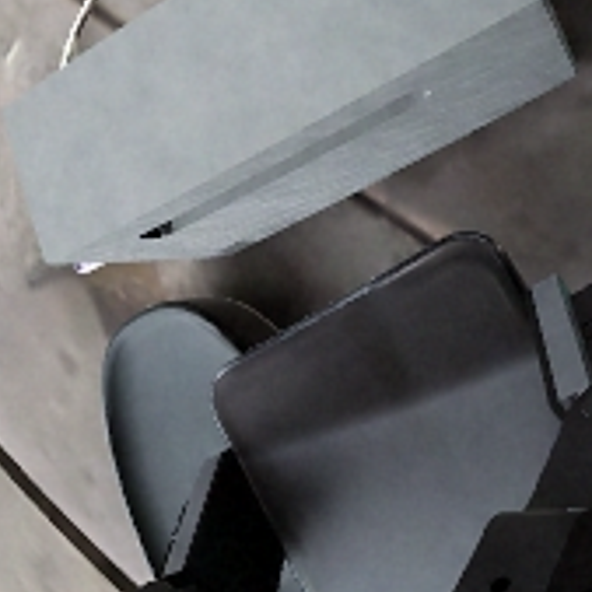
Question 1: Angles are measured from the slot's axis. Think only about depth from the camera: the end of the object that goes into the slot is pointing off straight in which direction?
Away from the camera
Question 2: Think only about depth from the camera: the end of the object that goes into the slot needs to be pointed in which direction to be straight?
Toward the camera
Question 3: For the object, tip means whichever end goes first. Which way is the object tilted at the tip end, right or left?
Left
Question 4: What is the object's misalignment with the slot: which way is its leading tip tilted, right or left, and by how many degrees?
Left, 3 degrees
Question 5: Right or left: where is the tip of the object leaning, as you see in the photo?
left
